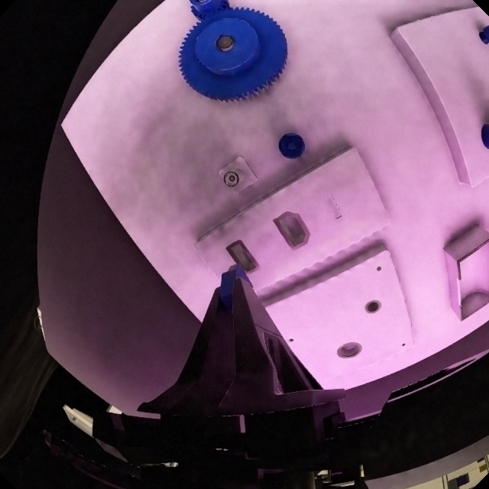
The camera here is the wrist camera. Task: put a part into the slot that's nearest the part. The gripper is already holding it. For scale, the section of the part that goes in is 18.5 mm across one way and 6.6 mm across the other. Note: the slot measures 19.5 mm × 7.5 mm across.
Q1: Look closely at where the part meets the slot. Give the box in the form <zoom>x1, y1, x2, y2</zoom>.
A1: <zoom>190, 220, 290, 320</zoom>
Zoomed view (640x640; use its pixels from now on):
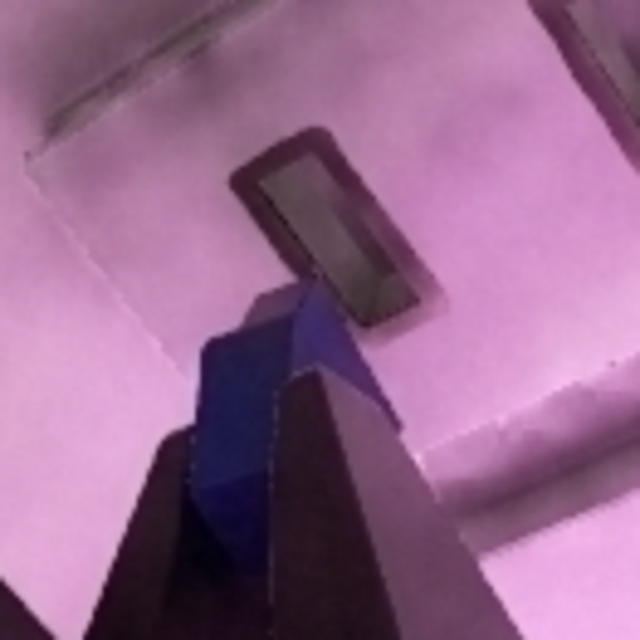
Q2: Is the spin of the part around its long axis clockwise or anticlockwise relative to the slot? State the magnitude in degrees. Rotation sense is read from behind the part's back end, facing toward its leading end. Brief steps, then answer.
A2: Across its leading end, its midline runs from (285, 283) to (374, 436)
Matched to the slot, that would run from (276, 287) to (384, 433)
So it's rolled about 7° clockwise
So: 7° clockwise
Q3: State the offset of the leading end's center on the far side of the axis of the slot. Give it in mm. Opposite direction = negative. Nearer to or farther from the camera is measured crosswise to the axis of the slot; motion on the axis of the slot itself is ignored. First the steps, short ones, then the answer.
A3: Leading end at (331, 362), slot at (339, 243)
Gap along the axis ≈ 10.6 mm
Pushed straight in, it lands at (352, 306)
Its miss has a component of 53.4 px further from the camera
Scale that way ≈ 8.42 px/mm
Offset = 53.4 / 8.42 = 6.3 mm
So: 6.3
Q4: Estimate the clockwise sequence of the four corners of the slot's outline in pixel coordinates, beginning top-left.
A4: (253, 183), (313, 149), (422, 302), (362, 332)
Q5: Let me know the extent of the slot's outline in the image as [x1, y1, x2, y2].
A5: [253, 149, 422, 332]
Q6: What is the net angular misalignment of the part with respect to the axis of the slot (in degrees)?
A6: 1
